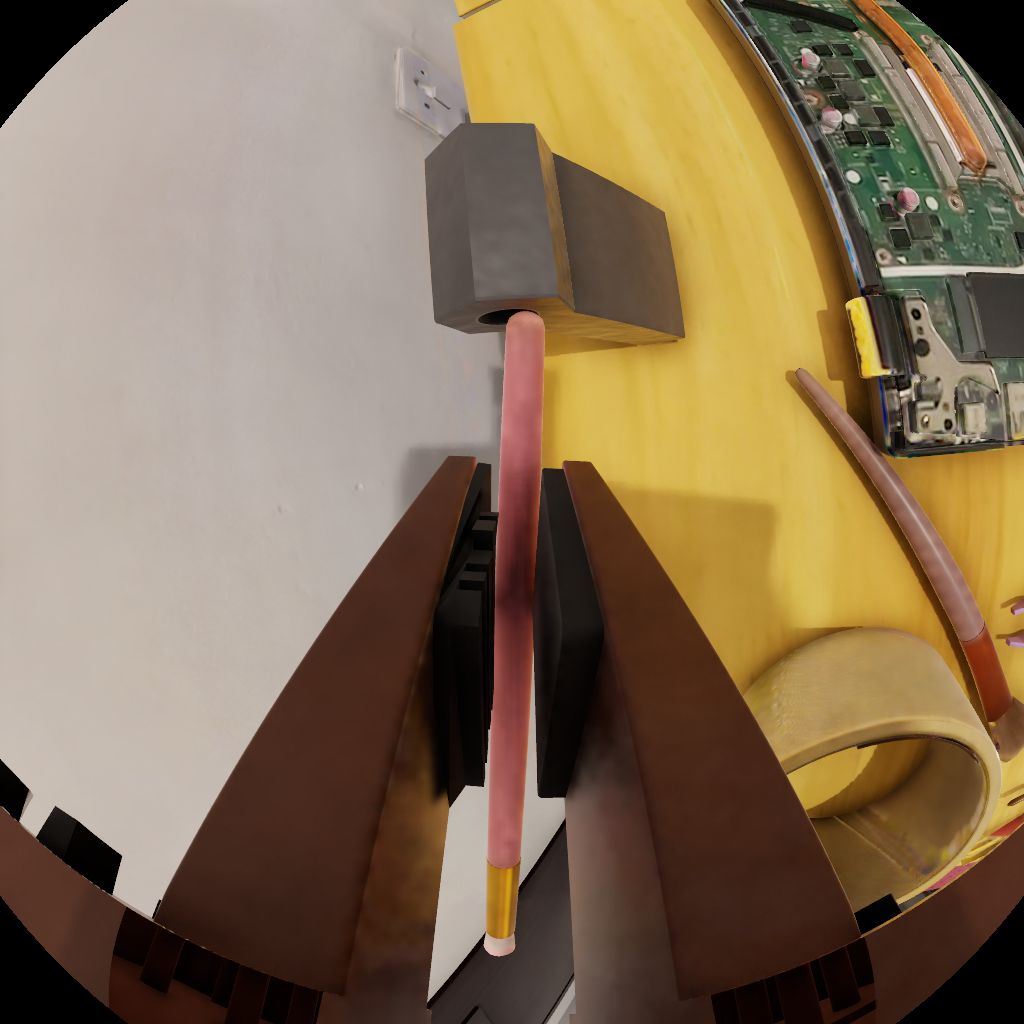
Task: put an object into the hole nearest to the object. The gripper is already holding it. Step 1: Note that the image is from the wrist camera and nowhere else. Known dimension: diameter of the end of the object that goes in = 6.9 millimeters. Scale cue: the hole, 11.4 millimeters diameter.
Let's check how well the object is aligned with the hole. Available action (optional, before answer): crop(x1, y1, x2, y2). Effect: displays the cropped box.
crop(460, 280, 660, 480)
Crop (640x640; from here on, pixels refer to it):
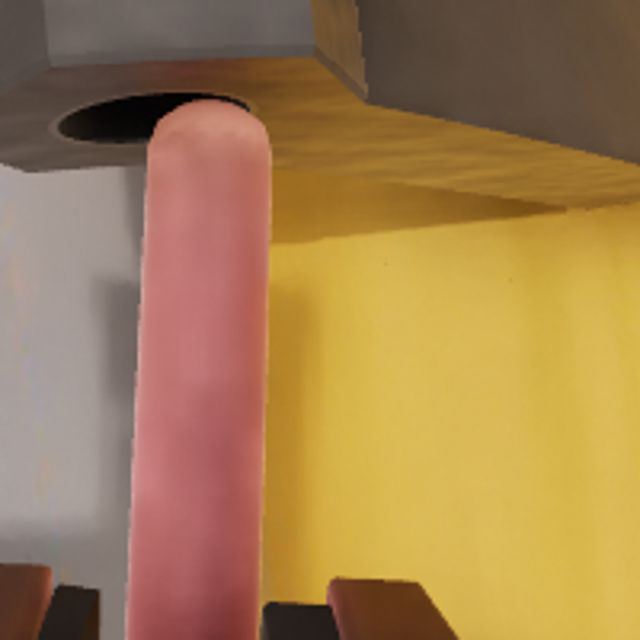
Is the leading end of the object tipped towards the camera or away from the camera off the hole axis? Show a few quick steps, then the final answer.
If it were straight, the object would be seen about 75° from end-on
It's seen about 66° from end-on
Its rear end leans 75 - 66 = 9° towards the camera, so its leading end points away from the camera
=> away
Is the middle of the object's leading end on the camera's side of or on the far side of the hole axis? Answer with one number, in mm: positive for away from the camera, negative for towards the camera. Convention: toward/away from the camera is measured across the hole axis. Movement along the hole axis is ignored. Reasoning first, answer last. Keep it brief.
Leading end at (211, 109), hole at (153, 119)
Gap along the axis ≈ 1.4 mm
Pushed straight in, it lands at (208, 86)
Its miss has a component of 28.0 px towards the camera
Scale that way ≈ 4.49 px/mm
Offset = 28.0 / 4.49 = 6.2 mm
=> -6.2
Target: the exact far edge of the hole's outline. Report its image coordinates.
(157, 142)
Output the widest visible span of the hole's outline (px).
193
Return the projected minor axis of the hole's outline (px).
48
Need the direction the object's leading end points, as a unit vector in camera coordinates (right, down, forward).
[0.04, -1.00, -0.04]
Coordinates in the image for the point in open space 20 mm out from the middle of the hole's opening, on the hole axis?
(185, 444)
